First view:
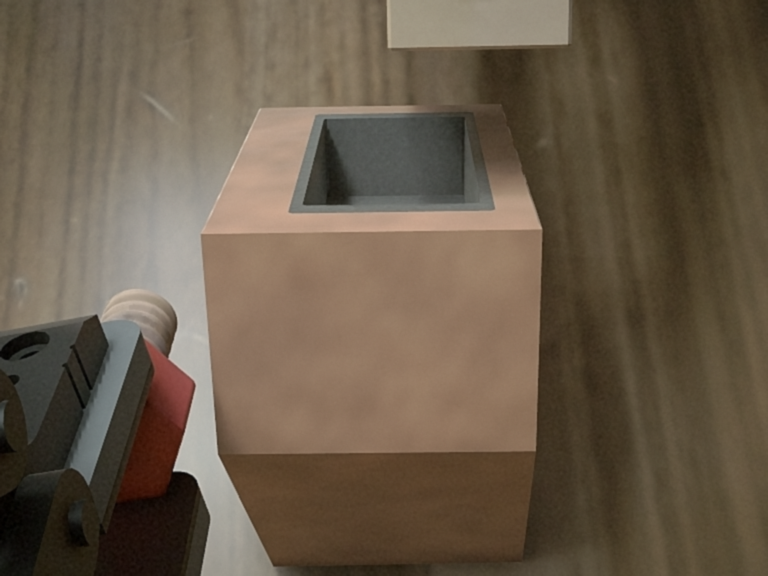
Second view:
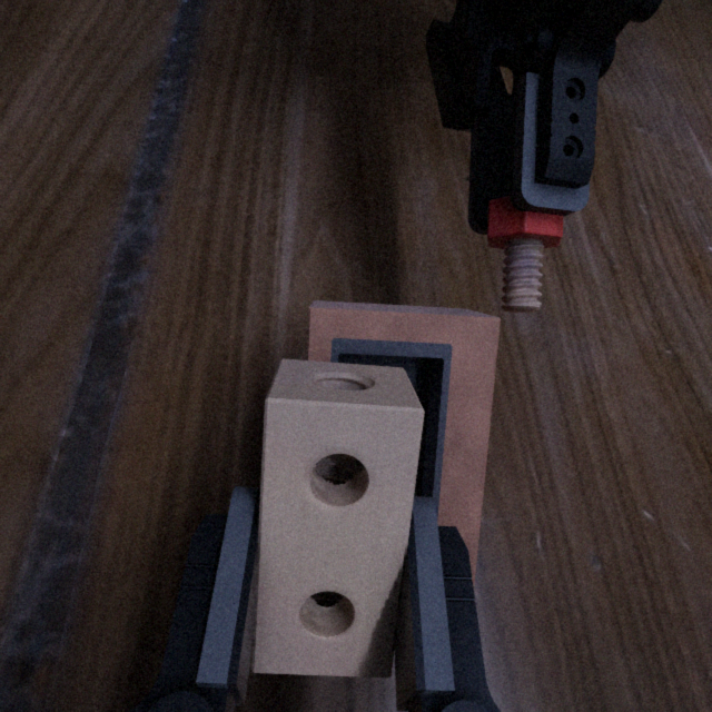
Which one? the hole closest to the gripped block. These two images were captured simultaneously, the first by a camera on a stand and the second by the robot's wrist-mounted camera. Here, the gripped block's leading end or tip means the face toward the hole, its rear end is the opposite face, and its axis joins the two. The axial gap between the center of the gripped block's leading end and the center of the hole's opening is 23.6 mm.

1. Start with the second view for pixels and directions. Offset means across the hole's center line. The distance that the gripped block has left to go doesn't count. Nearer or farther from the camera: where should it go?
farther

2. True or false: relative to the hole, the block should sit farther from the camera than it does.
True

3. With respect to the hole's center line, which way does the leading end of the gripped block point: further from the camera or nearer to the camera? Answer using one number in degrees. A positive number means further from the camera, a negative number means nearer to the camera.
-5

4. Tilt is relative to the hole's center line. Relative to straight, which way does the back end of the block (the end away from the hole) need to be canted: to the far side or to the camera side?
Camera side

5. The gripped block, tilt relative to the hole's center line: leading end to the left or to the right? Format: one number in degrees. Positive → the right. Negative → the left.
1

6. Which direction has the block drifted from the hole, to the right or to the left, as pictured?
It has drifted to the left.

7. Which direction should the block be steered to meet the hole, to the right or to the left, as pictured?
It should be steered to the right.

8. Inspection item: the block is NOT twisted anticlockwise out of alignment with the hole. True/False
True

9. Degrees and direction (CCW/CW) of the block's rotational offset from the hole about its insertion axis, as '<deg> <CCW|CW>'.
2 CW
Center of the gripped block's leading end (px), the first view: (474, 34)
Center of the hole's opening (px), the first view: (393, 155)
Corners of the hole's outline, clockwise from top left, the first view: (324, 118), (464, 116), (481, 203), (302, 205)
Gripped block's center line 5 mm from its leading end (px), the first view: (474, 7)
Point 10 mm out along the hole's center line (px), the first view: (392, 105)
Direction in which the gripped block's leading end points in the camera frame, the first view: [0.02, 0.96, 0.28]
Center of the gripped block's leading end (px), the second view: (332, 479)
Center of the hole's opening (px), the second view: (384, 459)
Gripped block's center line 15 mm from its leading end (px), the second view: (332, 511)
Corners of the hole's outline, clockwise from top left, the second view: (338, 353), (444, 358), (427, 558), (327, 555)
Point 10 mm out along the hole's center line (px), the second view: (387, 471)
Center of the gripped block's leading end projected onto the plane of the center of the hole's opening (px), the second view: (333, 449)
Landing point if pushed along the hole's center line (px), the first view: (473, 157)
